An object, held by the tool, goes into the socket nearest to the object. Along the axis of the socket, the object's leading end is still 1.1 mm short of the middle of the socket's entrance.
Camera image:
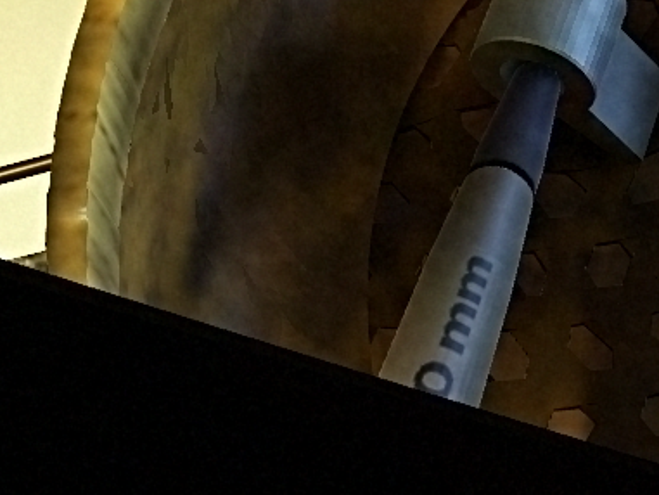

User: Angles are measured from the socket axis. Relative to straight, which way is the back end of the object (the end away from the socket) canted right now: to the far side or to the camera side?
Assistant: Camera side
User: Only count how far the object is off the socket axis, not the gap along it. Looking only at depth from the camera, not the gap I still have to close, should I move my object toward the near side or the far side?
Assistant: Toward the far side.
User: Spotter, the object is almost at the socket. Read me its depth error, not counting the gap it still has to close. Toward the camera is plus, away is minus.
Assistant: +2.4 mm
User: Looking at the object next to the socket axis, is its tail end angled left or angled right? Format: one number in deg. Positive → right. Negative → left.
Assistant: 1
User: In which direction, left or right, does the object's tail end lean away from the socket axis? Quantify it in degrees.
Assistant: 1 degree right
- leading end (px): [537, 80]
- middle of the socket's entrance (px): [532, 80]
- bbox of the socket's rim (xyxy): [499, 59, 564, 100]
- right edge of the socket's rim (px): [564, 92]
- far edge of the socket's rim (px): [526, 96]
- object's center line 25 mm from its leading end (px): [499, 191]
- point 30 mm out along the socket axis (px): [467, 255]
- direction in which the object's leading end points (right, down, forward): [0.22, -0.68, 0.70]
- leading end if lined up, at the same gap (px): [529, 86]
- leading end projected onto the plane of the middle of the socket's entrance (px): [539, 74]
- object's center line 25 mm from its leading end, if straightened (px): [483, 226]
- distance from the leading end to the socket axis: 0.0025 m
